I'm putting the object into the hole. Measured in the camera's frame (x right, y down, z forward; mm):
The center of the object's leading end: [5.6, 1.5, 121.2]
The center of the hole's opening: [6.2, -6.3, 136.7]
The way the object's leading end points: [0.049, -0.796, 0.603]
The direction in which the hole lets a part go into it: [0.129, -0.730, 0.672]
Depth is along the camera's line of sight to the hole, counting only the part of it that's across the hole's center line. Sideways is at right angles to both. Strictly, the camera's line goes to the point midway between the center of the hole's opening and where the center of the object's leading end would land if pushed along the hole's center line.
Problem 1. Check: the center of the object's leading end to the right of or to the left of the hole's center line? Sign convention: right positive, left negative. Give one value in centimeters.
0.12
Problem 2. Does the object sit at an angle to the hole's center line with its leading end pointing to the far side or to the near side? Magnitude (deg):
5° to the near side
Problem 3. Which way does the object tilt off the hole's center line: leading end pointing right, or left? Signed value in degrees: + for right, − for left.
-5
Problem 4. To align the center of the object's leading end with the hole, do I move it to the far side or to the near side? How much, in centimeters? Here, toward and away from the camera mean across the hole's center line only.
0.61 cm to the far side
